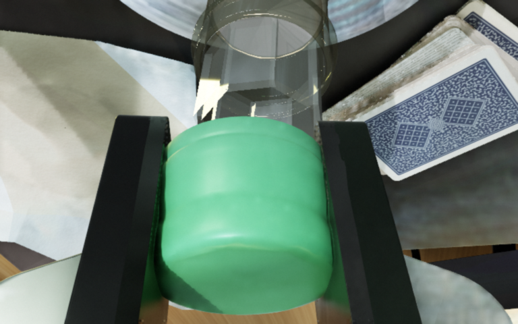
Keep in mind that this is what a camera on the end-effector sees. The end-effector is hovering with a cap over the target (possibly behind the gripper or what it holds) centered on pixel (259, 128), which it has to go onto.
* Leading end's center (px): [243, 169]
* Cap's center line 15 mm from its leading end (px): [243, 260]
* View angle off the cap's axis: 55°
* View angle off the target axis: 47°
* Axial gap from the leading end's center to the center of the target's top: 5.4 mm
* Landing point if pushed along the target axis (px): [246, 142]
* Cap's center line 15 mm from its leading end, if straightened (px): [236, 256]
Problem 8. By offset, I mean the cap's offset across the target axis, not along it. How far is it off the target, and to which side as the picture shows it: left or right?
1.9 mm to the left
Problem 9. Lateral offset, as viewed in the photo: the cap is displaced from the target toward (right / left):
Left
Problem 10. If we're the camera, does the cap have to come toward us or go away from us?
toward us
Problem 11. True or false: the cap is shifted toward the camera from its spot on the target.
False
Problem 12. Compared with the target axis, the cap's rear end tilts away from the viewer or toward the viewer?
Away
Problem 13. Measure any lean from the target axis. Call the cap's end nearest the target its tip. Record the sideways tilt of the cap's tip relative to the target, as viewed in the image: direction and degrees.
Left, 4°
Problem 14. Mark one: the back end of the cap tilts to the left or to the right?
right
